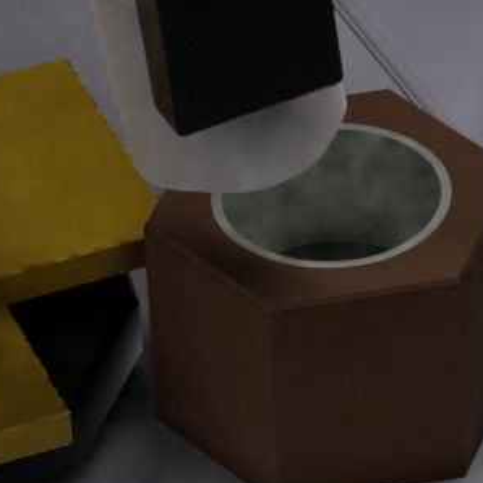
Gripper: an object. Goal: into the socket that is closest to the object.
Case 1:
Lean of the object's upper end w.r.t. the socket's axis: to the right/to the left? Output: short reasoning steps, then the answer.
Lower end at [239, 129]
10 mm back along its center line: [219, 52]
If it were straight, that would be at [235, 52]
The difference has a component of 15.3 px to the left
At about 9.61 px/mm, that's 15.3 / 9.61 = 1.6 mm
Its upper end leans asin(1.6 / 10) = 9° that way, so its lower end points to the right
Final answer: Left
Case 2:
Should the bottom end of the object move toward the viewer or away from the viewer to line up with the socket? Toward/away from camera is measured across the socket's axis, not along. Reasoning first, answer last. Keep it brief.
Lower end at [239, 129], socket at [331, 194]
Gap along the axis ≈ 17.3 mm
Pushed straight in, it lands at [245, 260]
Its miss has a component of 62.4 px toward the viewer
Scale that way ≈ 5.62 px/mm
Offset = 62.4 / 5.62 = 11.1 mm
Final answer: Away
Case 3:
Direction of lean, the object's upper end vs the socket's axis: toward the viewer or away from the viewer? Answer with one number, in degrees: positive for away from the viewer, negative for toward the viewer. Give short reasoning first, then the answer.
Lower end at [239, 129]
10 mm back along its center line: [219, 52]
If it were straight, that would be at [235, 52]
The difference has a component of 1.6 px away from the viewer
At about 5.55 px/mm, that's 1.6 / 5.55 = 0.3 mm
Its upper end leans asin(0.3 / 10) = 2° that way, so its lower end points toward the viewer
Final answer: 2
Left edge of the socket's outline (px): [220, 199]
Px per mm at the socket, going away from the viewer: 5.5
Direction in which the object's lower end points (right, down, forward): [0.18, 0.83, 0.53]
